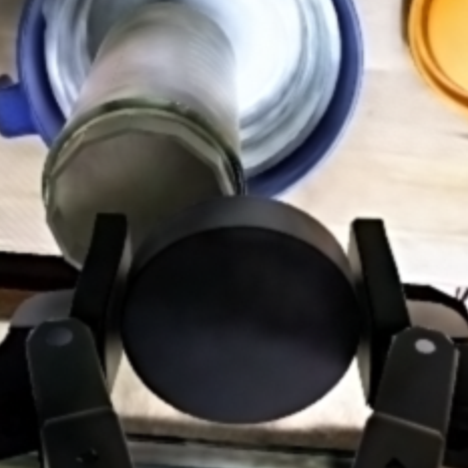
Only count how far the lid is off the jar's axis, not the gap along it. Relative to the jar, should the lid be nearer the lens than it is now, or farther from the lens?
Nearer
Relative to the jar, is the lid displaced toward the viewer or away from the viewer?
Away from the viewer
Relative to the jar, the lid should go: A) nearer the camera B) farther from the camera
A
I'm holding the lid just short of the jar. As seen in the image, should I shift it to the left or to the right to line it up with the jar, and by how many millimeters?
To the left, 23.8 mm
